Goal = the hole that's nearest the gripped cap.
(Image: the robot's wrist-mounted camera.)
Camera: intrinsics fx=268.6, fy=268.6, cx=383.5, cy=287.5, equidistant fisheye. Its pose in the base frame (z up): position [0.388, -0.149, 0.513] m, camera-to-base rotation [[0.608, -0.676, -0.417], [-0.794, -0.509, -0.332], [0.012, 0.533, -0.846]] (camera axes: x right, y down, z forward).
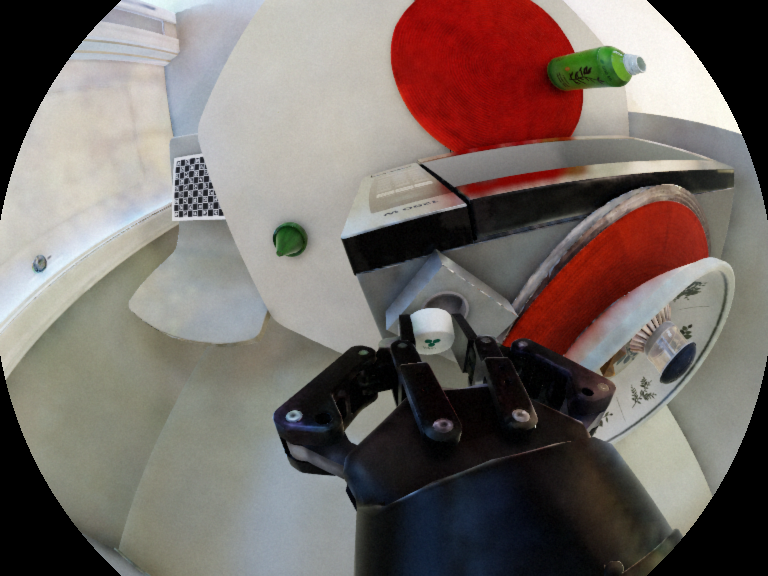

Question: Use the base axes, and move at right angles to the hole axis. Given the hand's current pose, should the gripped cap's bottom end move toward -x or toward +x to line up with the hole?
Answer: +x
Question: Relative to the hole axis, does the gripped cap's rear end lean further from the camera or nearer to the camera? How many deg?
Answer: 15 degrees further
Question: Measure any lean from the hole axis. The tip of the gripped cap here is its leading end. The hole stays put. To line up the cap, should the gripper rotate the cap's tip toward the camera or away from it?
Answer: Rotate the tip 15° away from the camera.
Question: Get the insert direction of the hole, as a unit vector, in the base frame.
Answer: [0.00, 0.00, -1.00]
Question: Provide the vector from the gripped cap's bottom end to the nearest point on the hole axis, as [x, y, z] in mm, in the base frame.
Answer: [7.5, -9.7, 0.0]
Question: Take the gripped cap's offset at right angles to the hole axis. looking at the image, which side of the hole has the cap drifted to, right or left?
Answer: left
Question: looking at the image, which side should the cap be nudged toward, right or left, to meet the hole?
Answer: right
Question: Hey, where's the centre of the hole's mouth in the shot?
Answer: [444, 312]
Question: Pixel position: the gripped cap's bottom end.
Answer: [428, 321]
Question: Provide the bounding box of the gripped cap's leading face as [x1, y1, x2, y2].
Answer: [405, 307, 451, 333]
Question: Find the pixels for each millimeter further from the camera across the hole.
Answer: 1.1
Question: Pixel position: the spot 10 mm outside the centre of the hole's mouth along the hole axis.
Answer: [447, 321]
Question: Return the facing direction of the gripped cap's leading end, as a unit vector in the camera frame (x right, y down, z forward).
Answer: [-0.01, -0.74, 0.67]
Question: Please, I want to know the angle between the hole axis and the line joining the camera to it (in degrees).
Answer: 40
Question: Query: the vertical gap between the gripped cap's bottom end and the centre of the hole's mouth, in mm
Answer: 8.8
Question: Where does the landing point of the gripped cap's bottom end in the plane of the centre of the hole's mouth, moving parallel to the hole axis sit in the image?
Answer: [426, 312]
